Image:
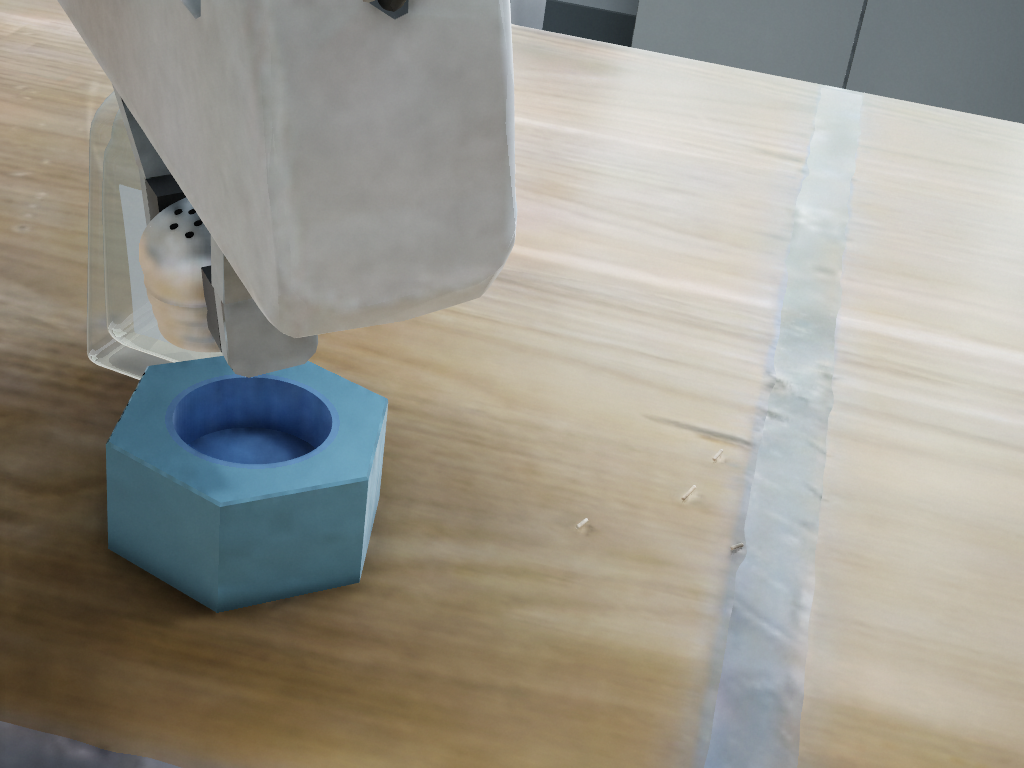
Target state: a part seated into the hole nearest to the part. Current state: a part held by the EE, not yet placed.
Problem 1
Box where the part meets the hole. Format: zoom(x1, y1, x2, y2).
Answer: zoom(50, 120, 440, 510)
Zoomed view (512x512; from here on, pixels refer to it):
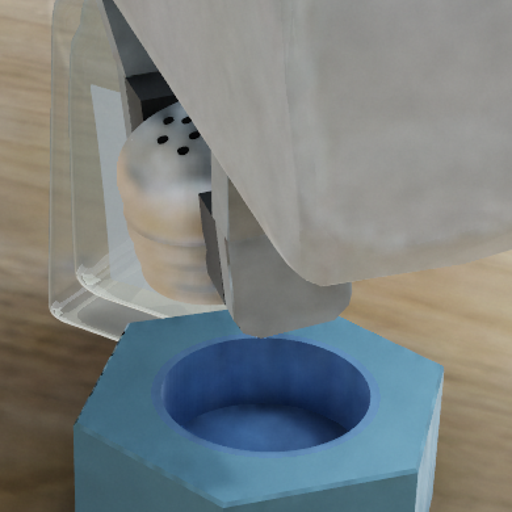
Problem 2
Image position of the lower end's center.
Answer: (242, 241)
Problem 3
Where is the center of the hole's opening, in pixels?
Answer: (266, 392)
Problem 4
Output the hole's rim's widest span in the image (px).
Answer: 209
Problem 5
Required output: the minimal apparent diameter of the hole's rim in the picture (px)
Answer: 113
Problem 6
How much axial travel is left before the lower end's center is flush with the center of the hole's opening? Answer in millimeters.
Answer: 24.7 mm
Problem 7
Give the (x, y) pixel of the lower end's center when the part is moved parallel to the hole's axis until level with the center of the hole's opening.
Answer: (239, 372)
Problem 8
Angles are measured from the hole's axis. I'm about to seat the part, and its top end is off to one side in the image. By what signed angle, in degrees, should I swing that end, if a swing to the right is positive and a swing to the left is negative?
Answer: 15°
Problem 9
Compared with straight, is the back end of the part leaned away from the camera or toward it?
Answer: Toward the camera
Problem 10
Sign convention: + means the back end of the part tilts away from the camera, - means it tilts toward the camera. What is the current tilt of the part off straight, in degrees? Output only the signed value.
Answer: -5
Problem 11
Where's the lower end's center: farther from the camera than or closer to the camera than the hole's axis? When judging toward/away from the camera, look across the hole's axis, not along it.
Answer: Farther
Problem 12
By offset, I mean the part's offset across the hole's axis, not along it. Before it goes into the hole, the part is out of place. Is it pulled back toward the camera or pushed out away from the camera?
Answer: Pushed out
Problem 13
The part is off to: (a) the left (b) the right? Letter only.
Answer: a
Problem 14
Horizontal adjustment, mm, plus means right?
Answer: 4.6 mm
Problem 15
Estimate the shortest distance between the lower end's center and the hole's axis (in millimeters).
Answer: 7.3
